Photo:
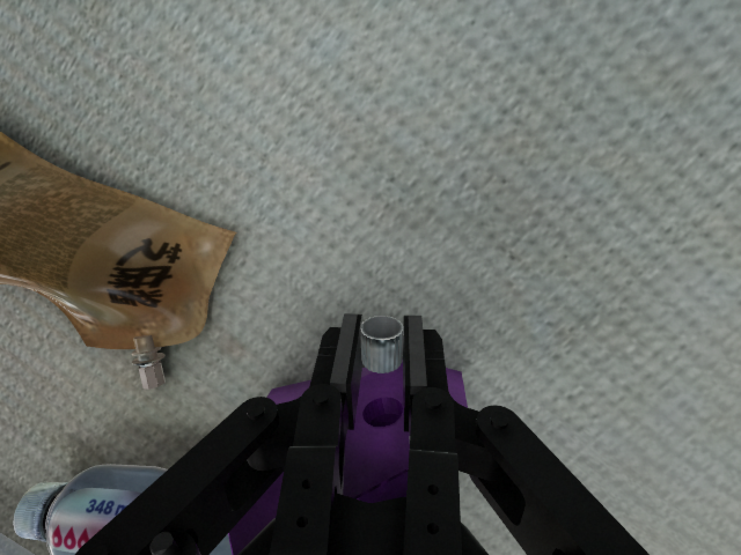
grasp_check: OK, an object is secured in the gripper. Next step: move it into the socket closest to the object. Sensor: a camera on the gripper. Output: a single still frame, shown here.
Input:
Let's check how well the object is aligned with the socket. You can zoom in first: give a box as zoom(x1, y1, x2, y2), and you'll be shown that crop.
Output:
zoom(300, 280, 500, 480)
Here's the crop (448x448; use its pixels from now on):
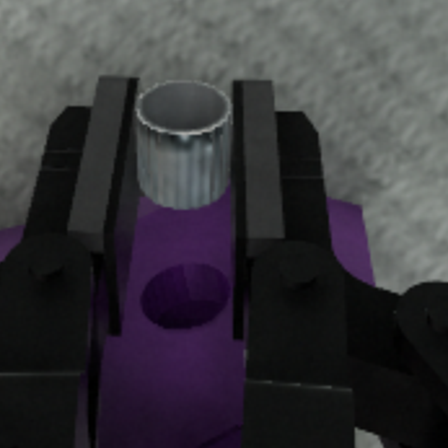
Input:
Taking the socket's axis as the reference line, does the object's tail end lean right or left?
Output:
right
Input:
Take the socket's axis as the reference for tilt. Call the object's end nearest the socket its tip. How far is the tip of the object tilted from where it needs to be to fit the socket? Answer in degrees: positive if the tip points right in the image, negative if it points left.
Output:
-10°
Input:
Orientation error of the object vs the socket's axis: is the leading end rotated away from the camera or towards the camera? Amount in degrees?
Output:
2° away
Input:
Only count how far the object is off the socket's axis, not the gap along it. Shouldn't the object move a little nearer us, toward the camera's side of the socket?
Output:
No
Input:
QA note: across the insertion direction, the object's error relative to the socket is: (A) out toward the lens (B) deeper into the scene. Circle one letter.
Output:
A
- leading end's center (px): (183, 183)
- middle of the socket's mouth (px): (185, 294)
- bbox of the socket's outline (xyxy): [140, 262, 230, 329]
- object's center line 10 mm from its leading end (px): (183, 134)
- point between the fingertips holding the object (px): (184, 146)
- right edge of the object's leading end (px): (228, 179)
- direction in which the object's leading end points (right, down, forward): [0.02, 0.88, 0.47]
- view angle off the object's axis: 52°
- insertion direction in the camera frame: [0.19, 0.87, 0.45]
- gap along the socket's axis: 27.2 mm
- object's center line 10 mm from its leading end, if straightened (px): (173, 135)
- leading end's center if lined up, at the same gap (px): (157, 176)
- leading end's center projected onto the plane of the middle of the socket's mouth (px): (210, 302)
